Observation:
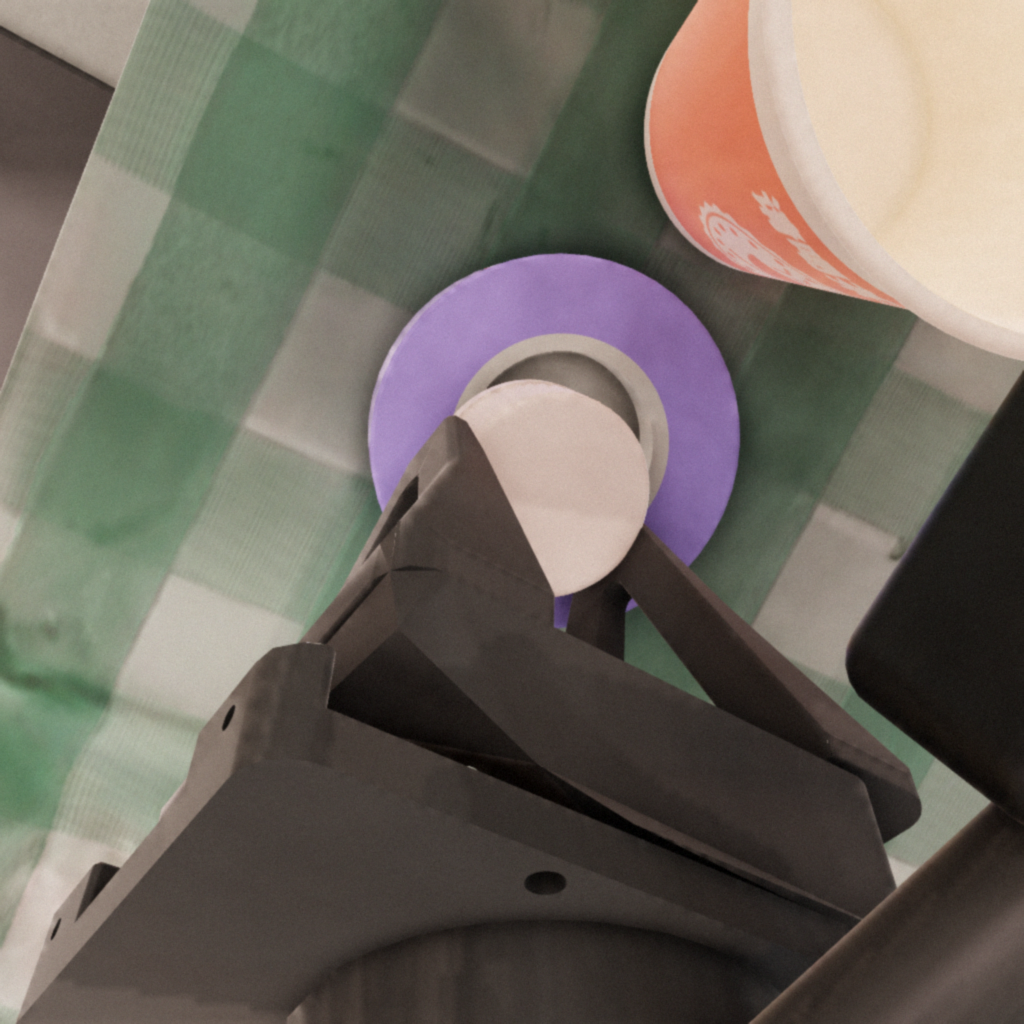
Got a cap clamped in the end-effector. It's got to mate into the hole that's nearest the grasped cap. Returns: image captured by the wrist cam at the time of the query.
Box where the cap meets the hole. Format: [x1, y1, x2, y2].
[230, 240, 790, 800]
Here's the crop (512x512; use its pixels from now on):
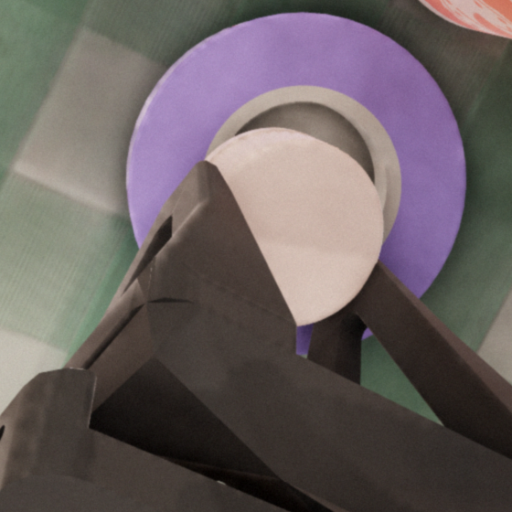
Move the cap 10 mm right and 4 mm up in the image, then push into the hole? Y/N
No. Swing the cap's tail end 8.8 degrees left and 2.2 degrees up in the image, pivoting on its leading end. Then make that move, and push it straight in.
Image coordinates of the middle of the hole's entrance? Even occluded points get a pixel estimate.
[302, 189]
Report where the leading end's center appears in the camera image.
[270, 219]
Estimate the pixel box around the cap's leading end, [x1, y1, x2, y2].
[180, 127, 354, 308]
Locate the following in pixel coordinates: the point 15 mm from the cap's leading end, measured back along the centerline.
[294, 234]
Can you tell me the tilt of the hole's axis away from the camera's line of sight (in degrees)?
13.6 degrees
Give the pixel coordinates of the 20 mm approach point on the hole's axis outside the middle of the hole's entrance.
[321, 201]
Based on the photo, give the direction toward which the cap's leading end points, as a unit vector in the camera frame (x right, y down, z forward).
[-0.30, -0.22, 0.93]
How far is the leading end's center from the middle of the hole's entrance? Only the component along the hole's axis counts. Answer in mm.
Can't tell exactly when looking along the axis: about 0 to 21 mm. A side view would help.
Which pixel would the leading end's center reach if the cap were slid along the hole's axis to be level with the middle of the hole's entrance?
[258, 208]
